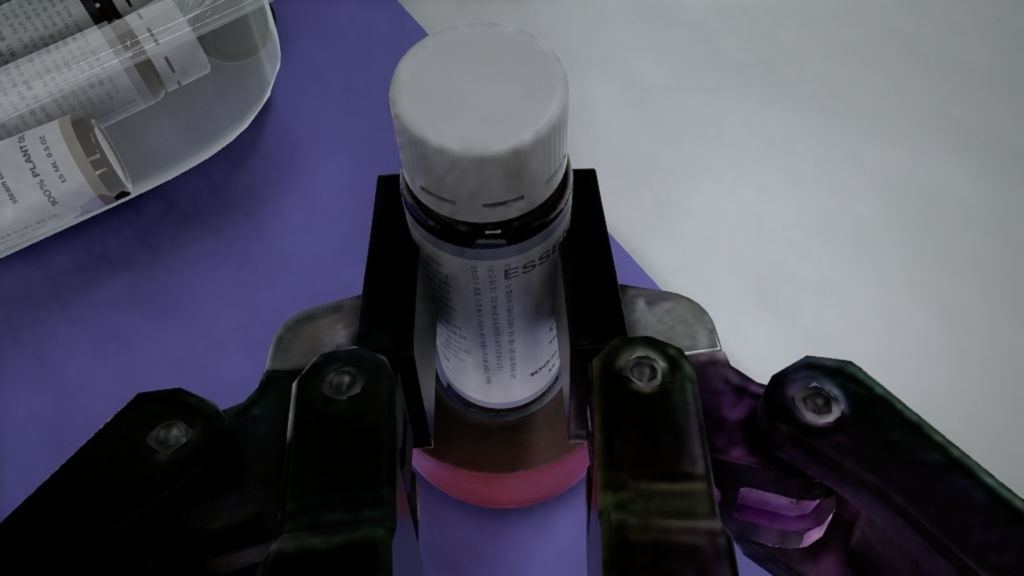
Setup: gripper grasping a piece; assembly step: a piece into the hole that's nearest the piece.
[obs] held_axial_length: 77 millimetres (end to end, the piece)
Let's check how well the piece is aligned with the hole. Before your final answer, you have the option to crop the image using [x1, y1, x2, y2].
[250, 0, 780, 530]
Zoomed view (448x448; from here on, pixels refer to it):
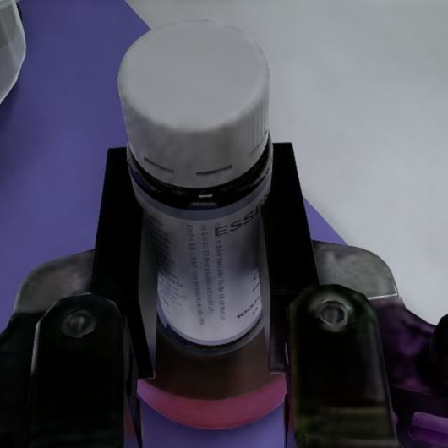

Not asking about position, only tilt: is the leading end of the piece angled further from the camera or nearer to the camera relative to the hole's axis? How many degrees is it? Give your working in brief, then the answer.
If it were straight, the piece would be seen about 24° from end-on
It's seen about 25° from end-on
Its top leans 25 - 24 = 1° further from the camera, so its leading end points nearer to the camera
=> nearer, 1°

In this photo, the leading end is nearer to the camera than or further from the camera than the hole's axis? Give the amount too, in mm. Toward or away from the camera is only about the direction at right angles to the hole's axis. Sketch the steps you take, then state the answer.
Leading end at (212, 304), hole at (211, 296)
Gap along the axis ≈ 1.5 mm
Pushed straight in, it lands at (212, 307)
Its miss has a component of 11.2 px nearer to the camera
Scale that way ≈ 3.82 px/mm
Offset = 11.2 / 3.82 = 2.9 mm
=> nearer, 2.9 mm
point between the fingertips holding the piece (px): (204, 186)
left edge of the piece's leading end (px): (163, 308)
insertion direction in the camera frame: [0.02, 0.49, 0.87]
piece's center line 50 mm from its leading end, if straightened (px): (202, 184)
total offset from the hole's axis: 2.9 mm
